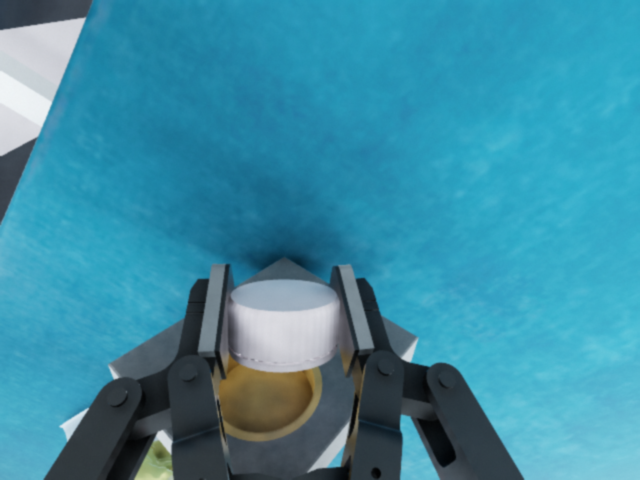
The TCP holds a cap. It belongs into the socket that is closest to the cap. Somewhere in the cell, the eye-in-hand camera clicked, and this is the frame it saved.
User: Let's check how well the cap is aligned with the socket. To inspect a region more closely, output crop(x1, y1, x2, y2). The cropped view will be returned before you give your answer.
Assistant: crop(120, 200, 400, 480)
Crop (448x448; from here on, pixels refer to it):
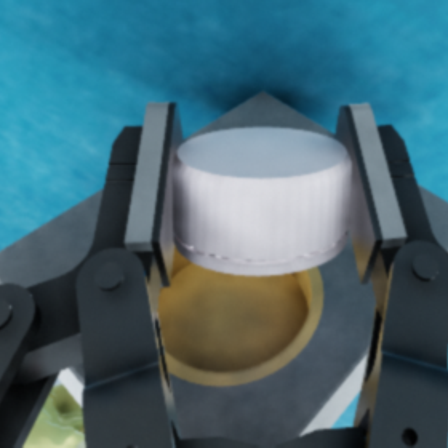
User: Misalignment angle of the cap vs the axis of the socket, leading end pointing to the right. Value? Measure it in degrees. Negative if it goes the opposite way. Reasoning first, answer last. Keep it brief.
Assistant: Leading end at (262, 234)
20 mm back along its center line: (263, 153)
If it were straight, that would be at (262, 174)
The difference has a component of 1.6 px to the right
At about 4.42 px/mm, that's 1.6 / 4.42 = 0.4 mm
Its tail end leans asin(0.4 / 20) = 1° that way, so its leading end points to the left
Answer: -1
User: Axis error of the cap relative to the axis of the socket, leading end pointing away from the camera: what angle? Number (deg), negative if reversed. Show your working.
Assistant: If it were straight, the cap would be seen about 39° from end-on
It's seen about 65° from end-on
Its tail end leans 65 - 39 = 26° further from the camera, so its leading end points nearer to the camera
Answer: -26
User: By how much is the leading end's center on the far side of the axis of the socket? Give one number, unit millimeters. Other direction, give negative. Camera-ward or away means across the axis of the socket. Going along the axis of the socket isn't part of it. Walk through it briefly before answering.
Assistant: Leading end at (262, 234), socket at (230, 291)
Gap along the axis ≈ 38.9 mm
Pushed straight in, it lands at (260, 326)
Its miss has a component of 37.4 px nearer to the camera
Scale that way ≈ 3.19 px/mm
Offset = 37.4 / 3.19 = 11.7 mm
Answer: -11.7
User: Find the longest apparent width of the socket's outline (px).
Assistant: 168 px
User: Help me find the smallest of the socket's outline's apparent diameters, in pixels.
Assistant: 144 px
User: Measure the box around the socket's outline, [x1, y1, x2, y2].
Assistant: [145, 226, 311, 372]
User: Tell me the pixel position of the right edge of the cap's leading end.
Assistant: (346, 231)
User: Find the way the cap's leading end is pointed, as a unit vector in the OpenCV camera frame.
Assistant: [-0.03, 0.99, 0.16]
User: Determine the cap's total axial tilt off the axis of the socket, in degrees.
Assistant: 26°
